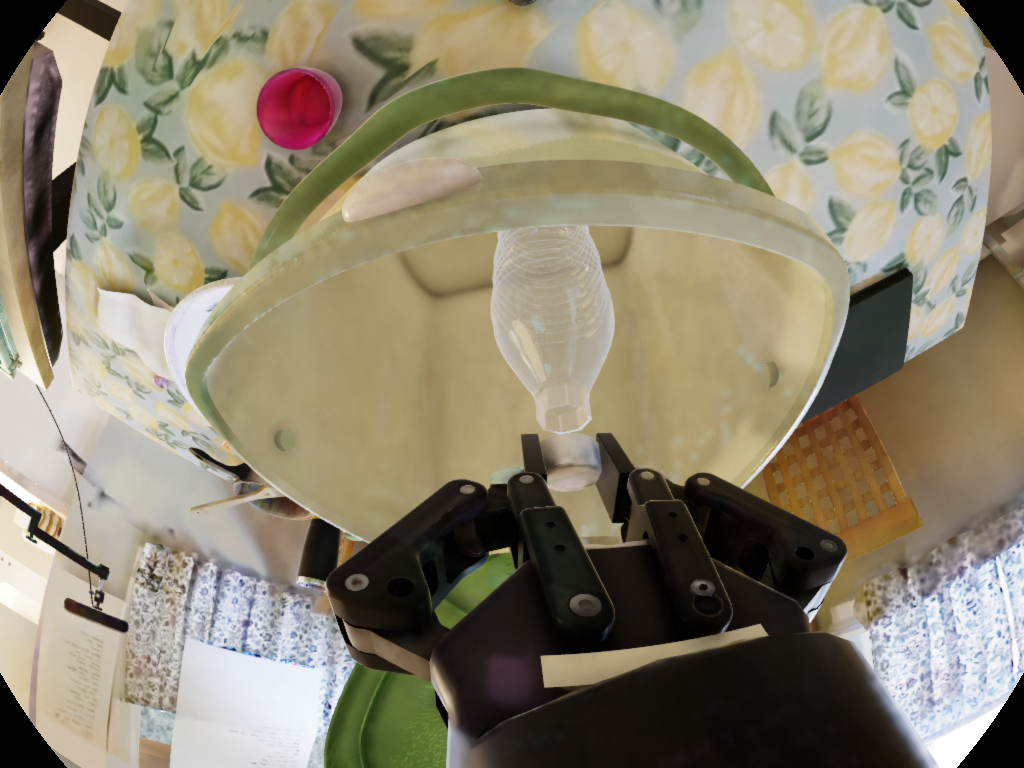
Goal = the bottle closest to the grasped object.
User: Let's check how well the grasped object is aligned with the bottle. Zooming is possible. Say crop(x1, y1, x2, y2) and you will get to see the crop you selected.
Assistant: crop(510, 390, 630, 510)
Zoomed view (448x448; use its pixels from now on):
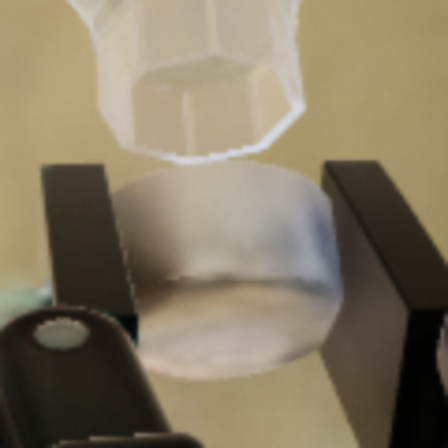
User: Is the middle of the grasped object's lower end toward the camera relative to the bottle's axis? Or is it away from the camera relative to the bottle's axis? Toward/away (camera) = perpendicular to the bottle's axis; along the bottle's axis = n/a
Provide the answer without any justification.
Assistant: away
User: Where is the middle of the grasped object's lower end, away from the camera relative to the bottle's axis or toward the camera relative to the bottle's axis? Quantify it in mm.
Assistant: 10 mm away
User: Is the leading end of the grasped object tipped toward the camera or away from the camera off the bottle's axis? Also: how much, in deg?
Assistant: 1 degree toward
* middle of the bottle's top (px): (202, 110)
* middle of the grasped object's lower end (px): (210, 220)
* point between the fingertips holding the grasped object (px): (207, 239)
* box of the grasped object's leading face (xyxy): [86, 155, 333, 277]
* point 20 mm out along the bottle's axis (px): (216, 268)
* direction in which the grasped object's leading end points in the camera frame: [-0.01, -0.78, 0.62]
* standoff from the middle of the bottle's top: 8 mm
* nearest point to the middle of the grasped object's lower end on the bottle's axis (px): (208, 174)
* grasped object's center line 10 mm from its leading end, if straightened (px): (217, 298)
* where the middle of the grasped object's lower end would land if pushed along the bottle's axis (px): (205, 158)
